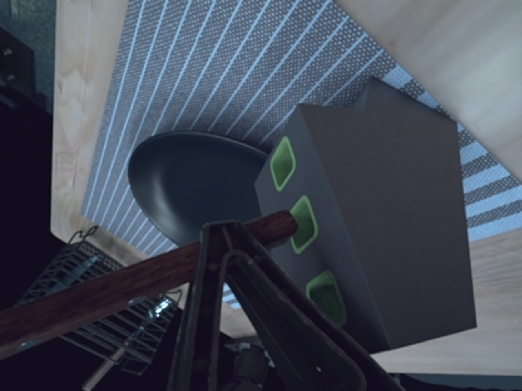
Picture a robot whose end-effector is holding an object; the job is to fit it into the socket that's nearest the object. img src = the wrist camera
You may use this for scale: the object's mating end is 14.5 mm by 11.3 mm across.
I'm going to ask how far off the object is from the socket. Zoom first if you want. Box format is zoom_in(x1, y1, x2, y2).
zoom_in(200, 150, 340, 290)
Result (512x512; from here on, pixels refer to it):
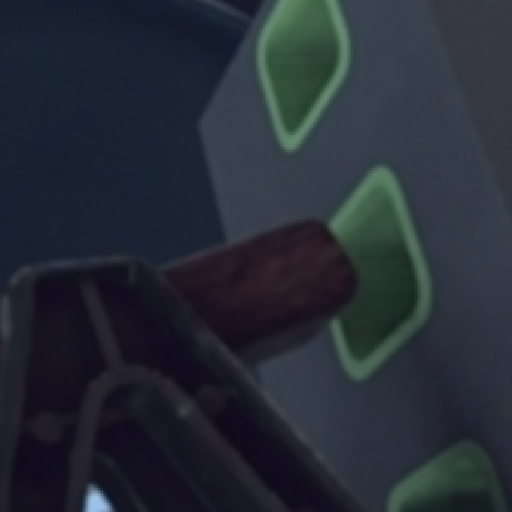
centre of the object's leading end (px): [323, 274]
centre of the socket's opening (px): [368, 275]
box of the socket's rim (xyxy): [318, 172, 426, 372]
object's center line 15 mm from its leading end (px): [215, 316]
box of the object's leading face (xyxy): [283, 215, 367, 330]
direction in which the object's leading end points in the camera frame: [0.82, -0.25, 0.52]
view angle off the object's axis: 56°
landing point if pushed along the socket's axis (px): [396, 270]
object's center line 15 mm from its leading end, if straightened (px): [200, 281]
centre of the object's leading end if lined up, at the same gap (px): [297, 279]
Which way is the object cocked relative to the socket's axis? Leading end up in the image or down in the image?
up
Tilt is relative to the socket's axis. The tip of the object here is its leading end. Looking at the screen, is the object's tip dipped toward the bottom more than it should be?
No
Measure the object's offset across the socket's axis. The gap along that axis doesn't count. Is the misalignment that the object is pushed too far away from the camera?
No
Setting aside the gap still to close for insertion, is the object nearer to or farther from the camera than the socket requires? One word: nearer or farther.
nearer
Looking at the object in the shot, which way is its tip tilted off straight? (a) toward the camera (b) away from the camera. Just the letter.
b
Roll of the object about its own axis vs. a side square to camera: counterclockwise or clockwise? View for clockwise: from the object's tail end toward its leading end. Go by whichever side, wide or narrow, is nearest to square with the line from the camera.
counterclockwise
